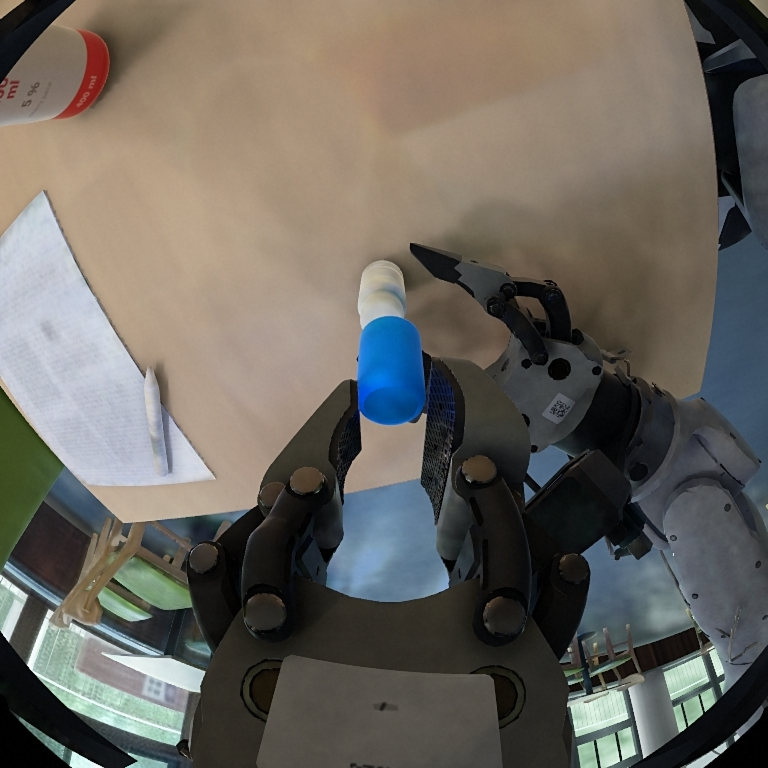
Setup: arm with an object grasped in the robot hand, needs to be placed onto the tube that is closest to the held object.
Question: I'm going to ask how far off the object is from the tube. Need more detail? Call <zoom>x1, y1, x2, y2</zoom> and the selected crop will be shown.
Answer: <zoom>290, 240, 470, 420</zoom>
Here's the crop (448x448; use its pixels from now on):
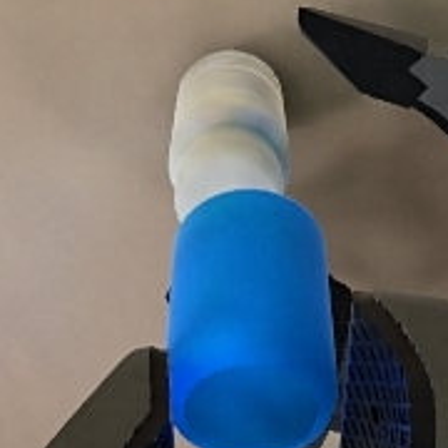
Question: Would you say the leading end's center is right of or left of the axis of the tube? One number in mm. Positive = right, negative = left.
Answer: 3.3
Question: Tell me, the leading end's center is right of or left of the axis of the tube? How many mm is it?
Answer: 3.3 mm right
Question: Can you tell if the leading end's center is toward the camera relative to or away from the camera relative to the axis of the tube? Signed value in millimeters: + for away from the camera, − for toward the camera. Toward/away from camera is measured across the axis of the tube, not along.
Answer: -6.5
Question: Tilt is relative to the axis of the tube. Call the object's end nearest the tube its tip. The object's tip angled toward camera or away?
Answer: toward
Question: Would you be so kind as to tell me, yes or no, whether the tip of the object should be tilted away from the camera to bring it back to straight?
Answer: Yes
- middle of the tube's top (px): (229, 201)
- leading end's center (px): (249, 250)
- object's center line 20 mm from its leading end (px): (250, 333)
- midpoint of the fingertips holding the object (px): (258, 363)
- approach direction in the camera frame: [0.00, -0.58, 0.82]
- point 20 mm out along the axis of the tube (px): (229, 251)
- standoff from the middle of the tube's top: 31.8 mm
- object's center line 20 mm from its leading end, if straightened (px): (251, 317)
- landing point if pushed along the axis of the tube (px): (246, 171)
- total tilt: 8 deg
